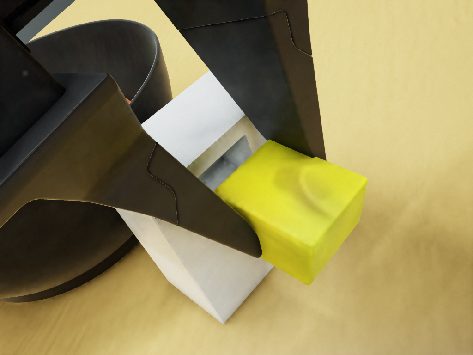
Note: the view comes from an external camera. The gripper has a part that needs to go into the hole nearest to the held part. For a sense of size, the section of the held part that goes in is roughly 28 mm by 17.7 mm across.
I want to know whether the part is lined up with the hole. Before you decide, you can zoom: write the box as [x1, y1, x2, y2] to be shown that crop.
[90, 40, 380, 330]
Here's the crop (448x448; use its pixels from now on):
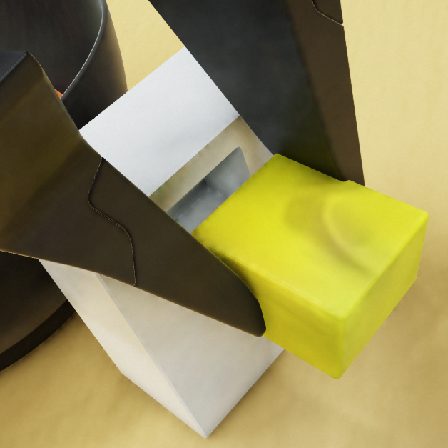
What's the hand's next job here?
Tilt the part's rear end 3 degrees up in the image and 11 degrees closer to the camera, pivoting on its leading end. Turn it 6 degrees counterclockwise, as seen from its rear end. Shift the part 2.5 mm down in the image and 3.2 mm farther from the camera. Then guide it straight in.
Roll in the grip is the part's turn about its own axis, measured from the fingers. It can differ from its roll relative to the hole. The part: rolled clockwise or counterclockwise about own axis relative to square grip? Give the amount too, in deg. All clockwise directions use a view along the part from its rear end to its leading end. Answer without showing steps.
Clockwise, 16 degrees
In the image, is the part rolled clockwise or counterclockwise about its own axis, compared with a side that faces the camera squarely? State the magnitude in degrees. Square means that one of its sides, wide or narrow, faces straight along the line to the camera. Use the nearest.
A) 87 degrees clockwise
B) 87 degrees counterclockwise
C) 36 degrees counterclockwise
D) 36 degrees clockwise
D
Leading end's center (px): [237, 221]
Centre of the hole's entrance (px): [207, 221]
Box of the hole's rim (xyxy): [140, 145, 264, 298]
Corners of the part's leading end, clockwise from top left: [182, 233], [278, 146], [282, 211], [196, 296]
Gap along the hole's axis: 10.2 mm
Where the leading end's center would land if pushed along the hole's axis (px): [202, 205]
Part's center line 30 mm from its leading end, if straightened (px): [365, 277]
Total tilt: 12 degrees
